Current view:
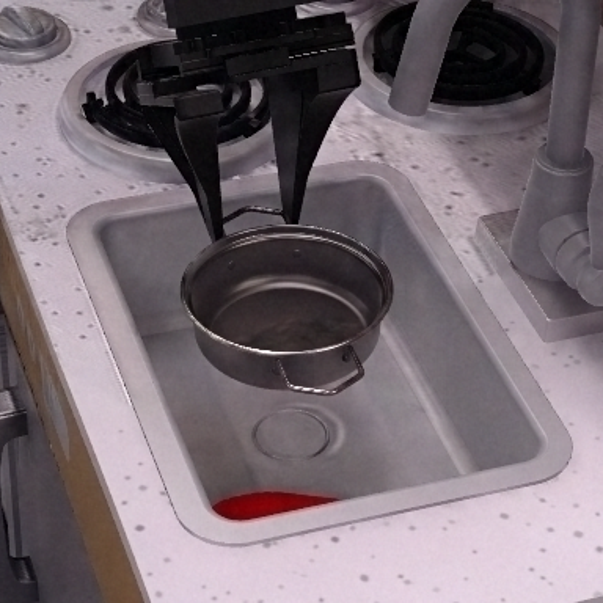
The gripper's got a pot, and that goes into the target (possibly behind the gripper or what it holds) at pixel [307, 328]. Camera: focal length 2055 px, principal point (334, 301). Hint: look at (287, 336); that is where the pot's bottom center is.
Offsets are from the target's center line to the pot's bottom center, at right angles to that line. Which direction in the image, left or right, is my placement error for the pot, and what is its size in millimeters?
Left, 9.5 mm
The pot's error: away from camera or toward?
Toward the camera.
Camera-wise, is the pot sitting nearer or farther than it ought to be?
nearer
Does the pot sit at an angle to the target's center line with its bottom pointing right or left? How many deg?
1° right
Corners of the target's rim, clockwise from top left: (89, 218), (380, 169), (556, 454), (216, 527)
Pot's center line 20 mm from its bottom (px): (287, 303)
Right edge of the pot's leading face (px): (373, 337)
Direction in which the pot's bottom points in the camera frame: [-0.01, 0.79, 0.62]
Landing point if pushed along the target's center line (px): (287, 343)
